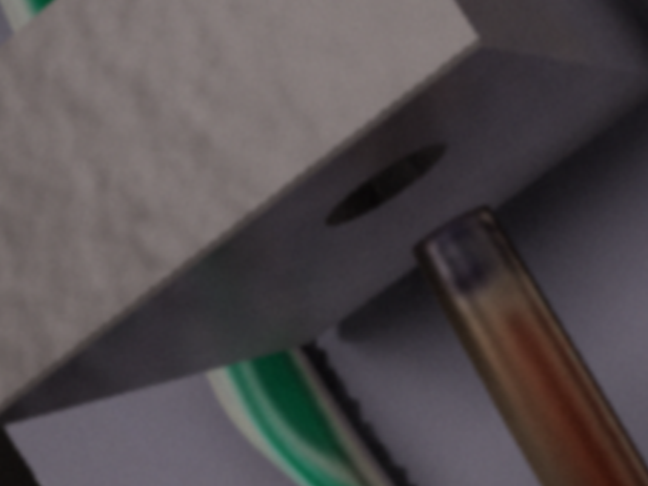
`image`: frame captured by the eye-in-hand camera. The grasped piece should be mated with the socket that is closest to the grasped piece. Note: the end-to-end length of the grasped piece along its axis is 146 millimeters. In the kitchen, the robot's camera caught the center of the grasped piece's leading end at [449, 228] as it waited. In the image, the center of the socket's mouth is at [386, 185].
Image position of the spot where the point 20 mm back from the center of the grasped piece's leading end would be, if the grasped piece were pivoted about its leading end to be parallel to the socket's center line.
[556, 395]
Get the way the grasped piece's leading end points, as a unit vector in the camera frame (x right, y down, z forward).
[-0.51, -0.84, 0.20]
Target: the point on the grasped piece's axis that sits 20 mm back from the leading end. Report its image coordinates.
[550, 399]
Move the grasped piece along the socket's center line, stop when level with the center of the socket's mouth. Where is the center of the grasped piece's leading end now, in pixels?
[414, 173]
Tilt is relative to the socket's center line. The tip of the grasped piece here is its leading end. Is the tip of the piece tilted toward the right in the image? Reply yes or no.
yes
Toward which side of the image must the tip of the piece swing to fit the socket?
Left
